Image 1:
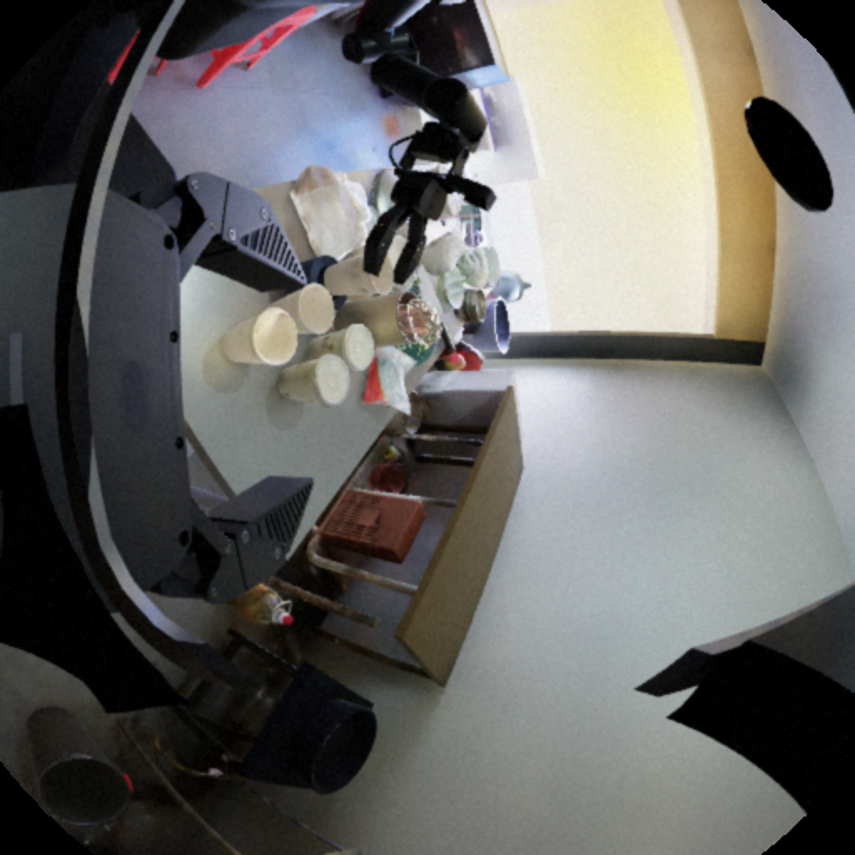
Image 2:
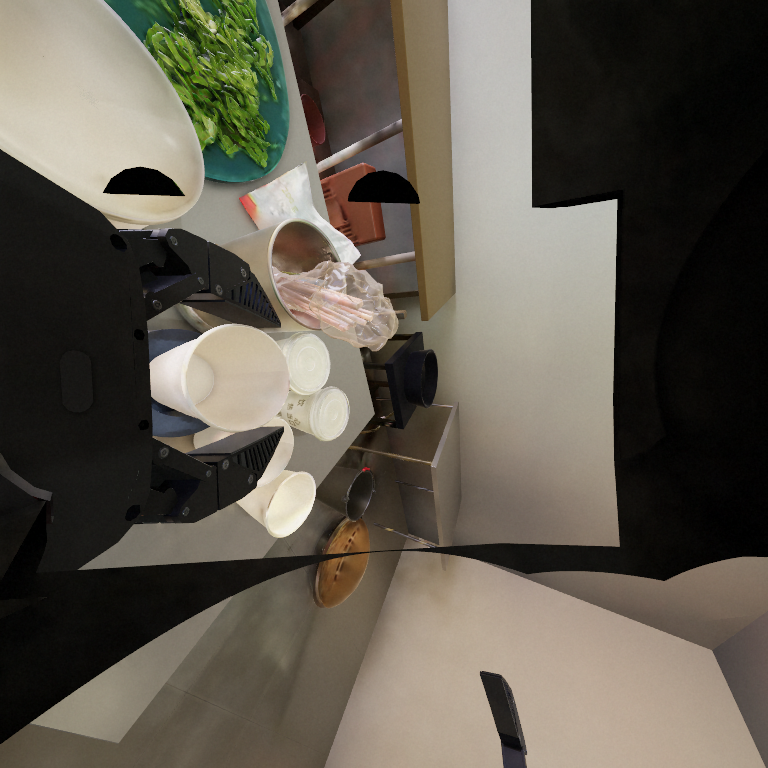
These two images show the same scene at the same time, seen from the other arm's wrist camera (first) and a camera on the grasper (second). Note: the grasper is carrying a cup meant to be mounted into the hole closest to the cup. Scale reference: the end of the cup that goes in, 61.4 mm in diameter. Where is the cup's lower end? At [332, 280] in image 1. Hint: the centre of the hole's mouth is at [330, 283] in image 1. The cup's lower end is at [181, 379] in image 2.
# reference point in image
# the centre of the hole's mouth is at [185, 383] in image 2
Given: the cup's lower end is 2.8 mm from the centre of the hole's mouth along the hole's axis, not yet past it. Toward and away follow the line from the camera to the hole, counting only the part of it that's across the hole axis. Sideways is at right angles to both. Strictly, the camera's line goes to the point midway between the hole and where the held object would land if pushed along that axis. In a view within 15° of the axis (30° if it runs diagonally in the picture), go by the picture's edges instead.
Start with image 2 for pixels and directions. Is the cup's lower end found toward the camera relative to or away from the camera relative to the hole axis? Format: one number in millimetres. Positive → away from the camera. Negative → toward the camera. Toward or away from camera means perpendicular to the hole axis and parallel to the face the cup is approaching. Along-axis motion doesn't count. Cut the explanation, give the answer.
-5.0
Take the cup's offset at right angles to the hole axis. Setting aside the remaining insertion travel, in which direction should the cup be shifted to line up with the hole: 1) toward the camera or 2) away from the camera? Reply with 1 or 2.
2
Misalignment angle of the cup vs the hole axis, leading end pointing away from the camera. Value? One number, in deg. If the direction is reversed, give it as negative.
0.7
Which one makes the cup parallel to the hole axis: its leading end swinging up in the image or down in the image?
Up
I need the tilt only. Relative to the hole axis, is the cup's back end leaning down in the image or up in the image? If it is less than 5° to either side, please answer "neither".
neither
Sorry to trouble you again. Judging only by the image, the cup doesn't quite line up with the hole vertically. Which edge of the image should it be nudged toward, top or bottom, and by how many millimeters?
Bottom, 3.5 mm
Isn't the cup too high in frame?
Yes
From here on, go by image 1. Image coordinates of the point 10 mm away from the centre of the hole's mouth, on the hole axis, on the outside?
[334, 282]
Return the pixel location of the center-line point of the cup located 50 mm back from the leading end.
[356, 275]
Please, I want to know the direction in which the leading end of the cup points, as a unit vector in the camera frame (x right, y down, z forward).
[-0.92, -0.03, 0.39]
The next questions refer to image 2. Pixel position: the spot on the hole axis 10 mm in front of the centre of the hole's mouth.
[190, 384]
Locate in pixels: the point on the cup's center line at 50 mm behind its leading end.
[210, 379]
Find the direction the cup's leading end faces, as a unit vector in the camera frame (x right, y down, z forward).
[-0.89, 0.00, 0.46]
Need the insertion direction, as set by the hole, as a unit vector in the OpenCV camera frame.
[-0.89, -0.07, 0.46]
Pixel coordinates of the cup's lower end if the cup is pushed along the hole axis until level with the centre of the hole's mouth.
[179, 379]
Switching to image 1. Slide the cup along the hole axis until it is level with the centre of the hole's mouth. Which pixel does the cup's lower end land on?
[331, 281]
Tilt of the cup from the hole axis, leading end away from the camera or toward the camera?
Toward
